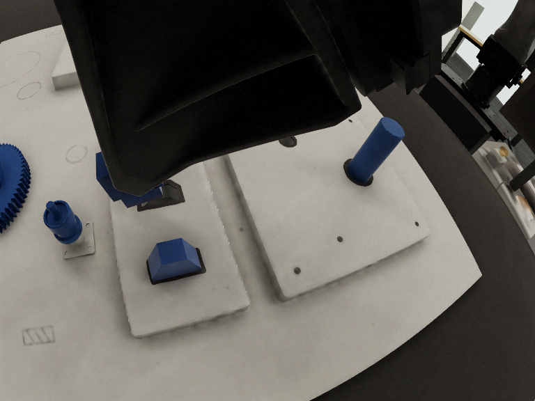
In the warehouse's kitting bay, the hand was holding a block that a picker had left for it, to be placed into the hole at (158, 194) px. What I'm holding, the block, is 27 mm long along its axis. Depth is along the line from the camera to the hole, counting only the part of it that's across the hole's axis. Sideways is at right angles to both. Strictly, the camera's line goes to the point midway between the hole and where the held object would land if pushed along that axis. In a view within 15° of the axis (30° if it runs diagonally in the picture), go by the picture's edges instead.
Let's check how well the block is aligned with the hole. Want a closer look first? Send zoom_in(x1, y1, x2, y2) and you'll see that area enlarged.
zoom_in(100, 150, 200, 250)
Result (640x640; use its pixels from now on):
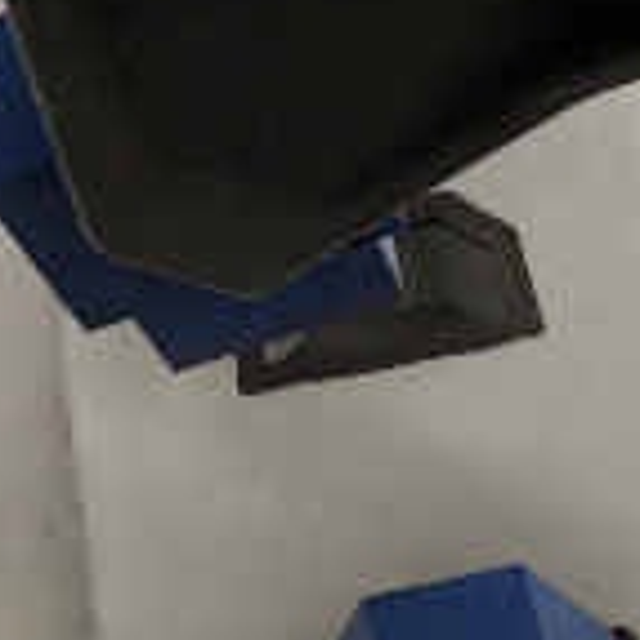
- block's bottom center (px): (279, 287)
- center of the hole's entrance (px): (376, 284)
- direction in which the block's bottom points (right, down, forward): [-0.09, 0.48, 0.87]
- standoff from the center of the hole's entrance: 12.9 mm
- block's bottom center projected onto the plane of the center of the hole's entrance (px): (303, 385)
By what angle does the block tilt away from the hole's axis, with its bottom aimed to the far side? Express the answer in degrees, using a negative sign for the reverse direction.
0
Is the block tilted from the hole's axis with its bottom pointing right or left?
right
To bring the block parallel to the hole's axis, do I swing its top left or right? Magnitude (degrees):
10° right
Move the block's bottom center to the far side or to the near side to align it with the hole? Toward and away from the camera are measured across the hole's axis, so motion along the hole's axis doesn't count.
far side
